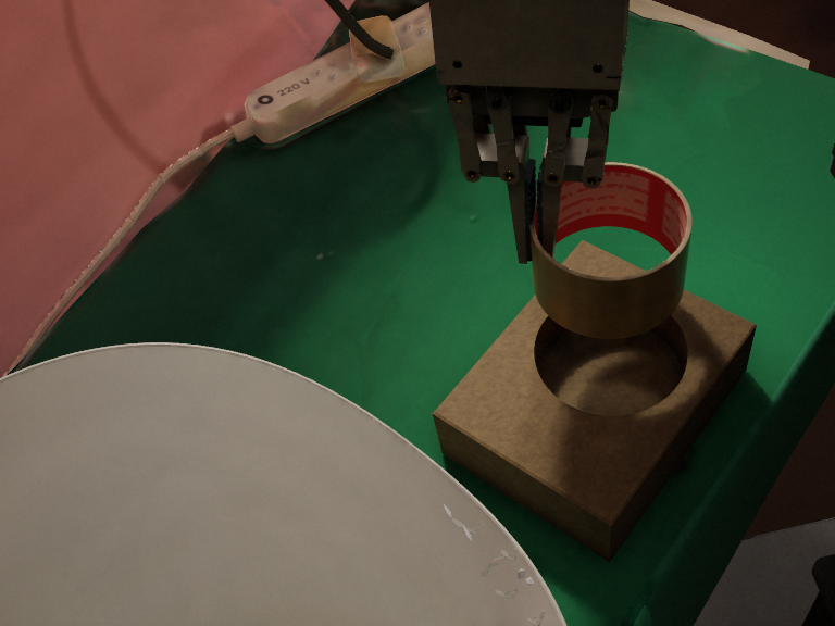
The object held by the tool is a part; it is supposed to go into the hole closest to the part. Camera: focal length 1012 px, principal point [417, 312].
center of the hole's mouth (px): [609, 350]
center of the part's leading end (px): [607, 279]
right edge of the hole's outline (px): [687, 353]
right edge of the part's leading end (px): [684, 280]
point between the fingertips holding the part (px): [537, 247]
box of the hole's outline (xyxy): [534, 290, 687, 415]
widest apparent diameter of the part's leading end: 151 px
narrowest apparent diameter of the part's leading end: 115 px
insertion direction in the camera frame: [0.14, 0.59, 0.80]
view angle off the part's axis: 39°
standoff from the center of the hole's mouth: 31.5 mm
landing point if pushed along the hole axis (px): [607, 313]
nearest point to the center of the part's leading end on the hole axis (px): [610, 317]
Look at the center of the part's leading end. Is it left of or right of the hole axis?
left
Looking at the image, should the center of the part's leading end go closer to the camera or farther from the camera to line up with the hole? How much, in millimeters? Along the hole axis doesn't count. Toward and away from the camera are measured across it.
closer, 25.6 mm
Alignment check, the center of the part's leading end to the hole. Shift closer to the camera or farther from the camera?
closer
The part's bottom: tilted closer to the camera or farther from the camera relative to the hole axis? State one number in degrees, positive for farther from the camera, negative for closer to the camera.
-1
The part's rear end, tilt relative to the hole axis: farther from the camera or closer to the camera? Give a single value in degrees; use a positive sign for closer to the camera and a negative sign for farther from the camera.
-1
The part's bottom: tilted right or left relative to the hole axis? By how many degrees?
0°
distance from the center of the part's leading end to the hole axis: 25.7 mm
